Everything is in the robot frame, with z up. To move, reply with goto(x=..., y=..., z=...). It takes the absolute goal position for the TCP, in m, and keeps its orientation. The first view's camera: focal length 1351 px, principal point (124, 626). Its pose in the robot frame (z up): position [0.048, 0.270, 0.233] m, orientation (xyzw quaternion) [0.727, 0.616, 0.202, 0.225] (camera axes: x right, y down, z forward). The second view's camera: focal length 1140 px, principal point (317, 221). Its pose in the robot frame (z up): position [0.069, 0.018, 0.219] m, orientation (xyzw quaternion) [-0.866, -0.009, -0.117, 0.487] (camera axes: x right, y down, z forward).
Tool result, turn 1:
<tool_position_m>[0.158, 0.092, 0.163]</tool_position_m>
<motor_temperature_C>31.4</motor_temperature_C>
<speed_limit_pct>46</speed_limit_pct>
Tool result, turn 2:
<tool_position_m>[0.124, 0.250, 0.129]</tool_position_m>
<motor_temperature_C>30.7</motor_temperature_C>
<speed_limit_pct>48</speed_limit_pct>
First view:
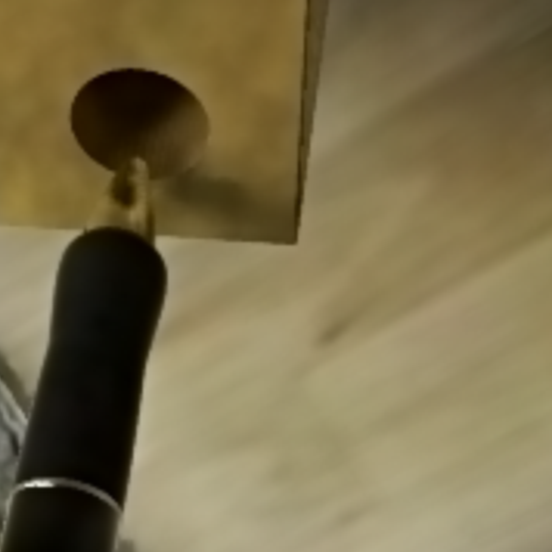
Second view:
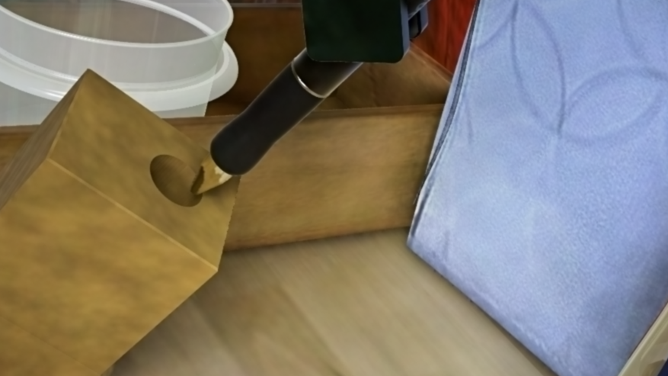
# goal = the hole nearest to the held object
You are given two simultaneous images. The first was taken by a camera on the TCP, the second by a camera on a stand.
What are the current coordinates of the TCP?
[0.124, 0.250, 0.129]
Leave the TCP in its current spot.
goto(x=0.124, y=0.250, z=0.129)
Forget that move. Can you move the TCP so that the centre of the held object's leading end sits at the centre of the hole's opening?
goto(x=0.119, y=0.251, z=0.131)
